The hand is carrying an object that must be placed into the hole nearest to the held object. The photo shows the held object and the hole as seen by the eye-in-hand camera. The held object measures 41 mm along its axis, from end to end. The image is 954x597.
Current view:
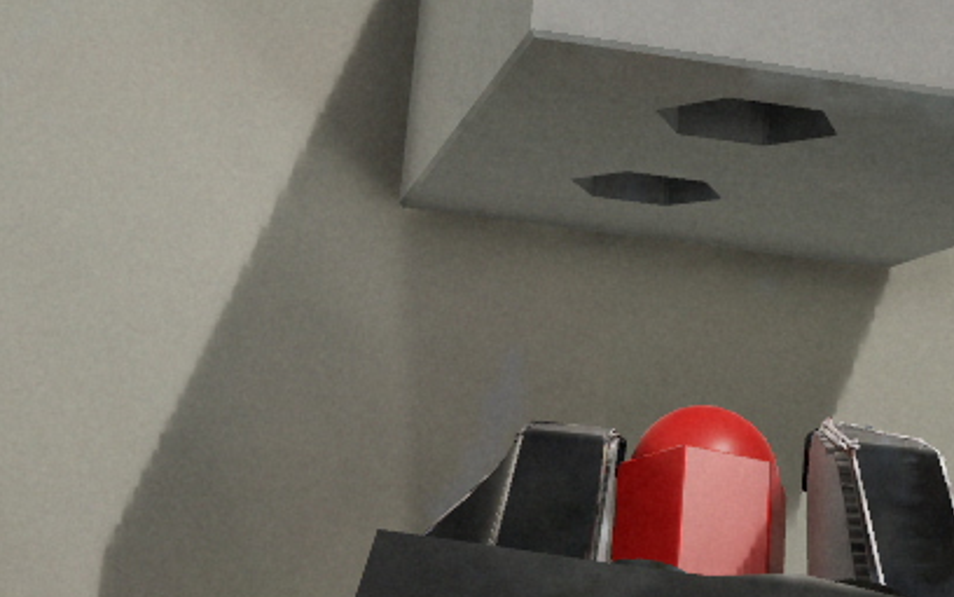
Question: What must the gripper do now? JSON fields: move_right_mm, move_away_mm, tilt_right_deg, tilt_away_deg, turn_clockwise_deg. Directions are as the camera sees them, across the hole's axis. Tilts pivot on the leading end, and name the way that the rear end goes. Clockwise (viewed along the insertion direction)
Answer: {"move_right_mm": 1.9, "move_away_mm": 9.7, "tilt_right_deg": -1, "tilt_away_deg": 20, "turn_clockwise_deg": 0}
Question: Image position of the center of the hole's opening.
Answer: (747, 122)
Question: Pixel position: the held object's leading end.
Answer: (706, 412)
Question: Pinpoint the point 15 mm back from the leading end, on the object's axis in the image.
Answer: (697, 567)
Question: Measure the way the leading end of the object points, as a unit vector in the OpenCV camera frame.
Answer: [0.12, -0.86, 0.50]
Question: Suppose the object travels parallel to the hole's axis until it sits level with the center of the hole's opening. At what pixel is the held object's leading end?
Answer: (729, 97)
